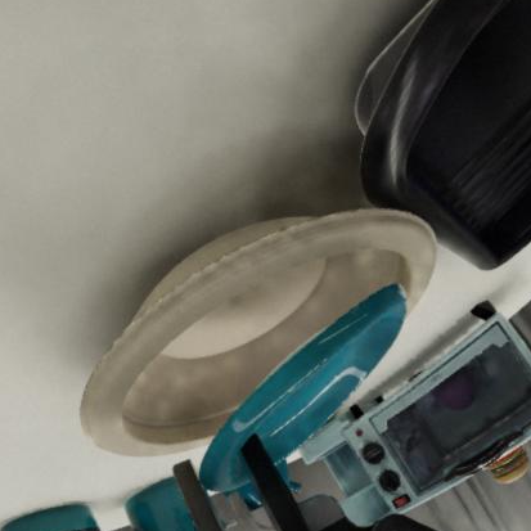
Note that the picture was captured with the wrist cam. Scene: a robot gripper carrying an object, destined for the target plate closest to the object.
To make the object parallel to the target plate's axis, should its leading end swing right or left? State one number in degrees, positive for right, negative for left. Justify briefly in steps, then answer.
Leading end at [296, 381]
10 mm back along its center line: [315, 400]
If it were straight, that would be at [310, 404]
The difference has a component of 6.4 px right
At about 2.8 px/mm, that's 6.4 / 2.8 = 2.3 mm
Its tail end leans asin(2.3 / 10) = 13° that way, so its leading end points left
Answer: 13
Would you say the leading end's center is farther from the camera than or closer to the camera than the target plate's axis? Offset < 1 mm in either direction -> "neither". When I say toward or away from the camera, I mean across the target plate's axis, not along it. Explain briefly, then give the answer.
Leading end at [296, 381], target plate at [284, 366]
Gap along the axis ≈ 11.5 mm
Pushed straight in, it lands at [281, 356]
Its miss has a component of 10.4 px closer to the camera
Scale that way ≈ 0.82 px/mm
Offset = 10.4 / 0.82 = 12.7 mm
Answer: closer
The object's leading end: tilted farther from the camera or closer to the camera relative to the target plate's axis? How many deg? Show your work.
If it were straight, the object would be seen about 75° from end-on
It's seen about 74° from end-on
Its tail end leans 75 - 74 = 1° closer to the camera, so its leading end points farther from the camera
Answer: 1° farther
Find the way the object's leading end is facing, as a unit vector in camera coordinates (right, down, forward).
[-0.67, -0.64, 0.37]
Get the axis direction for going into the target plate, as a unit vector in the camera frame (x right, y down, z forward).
[-0.49, -0.79, 0.37]
